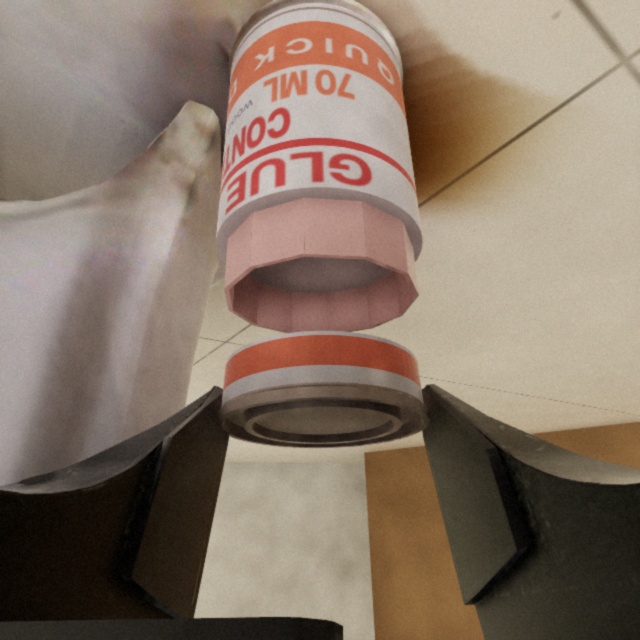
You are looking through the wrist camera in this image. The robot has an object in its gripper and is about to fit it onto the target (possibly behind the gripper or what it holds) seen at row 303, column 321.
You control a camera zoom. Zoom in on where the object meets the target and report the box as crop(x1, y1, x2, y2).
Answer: crop(120, 150, 500, 530)
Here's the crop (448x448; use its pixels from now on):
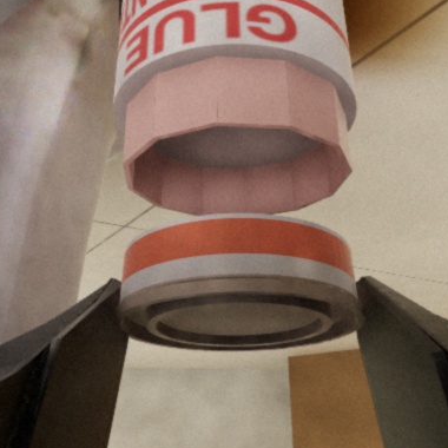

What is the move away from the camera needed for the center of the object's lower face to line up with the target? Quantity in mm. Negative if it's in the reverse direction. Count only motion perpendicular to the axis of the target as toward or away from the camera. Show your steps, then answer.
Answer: Leading end at (238, 262), target at (237, 180)
Gap along the axis ≈ 16.5 mm
Pushed straight on, it lands at (237, 211)
Its miss has a component of 30.7 px further from the camera
Scale that way ≈ 1.28 px/mm
Offset = 30.7 / 1.28 = 24.0 mm
Final answer: -24.0

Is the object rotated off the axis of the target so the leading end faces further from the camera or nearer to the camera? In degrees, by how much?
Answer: Further, 6°

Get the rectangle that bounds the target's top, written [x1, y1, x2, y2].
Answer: [122, 123, 350, 218]

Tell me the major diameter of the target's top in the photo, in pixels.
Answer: 228 px

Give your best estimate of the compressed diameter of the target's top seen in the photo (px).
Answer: 95 px

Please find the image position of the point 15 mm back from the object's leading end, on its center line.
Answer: (239, 310)

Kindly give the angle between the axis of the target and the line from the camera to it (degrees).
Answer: 66°

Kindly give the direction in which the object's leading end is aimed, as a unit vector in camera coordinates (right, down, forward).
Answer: [-0.02, -0.88, 0.47]
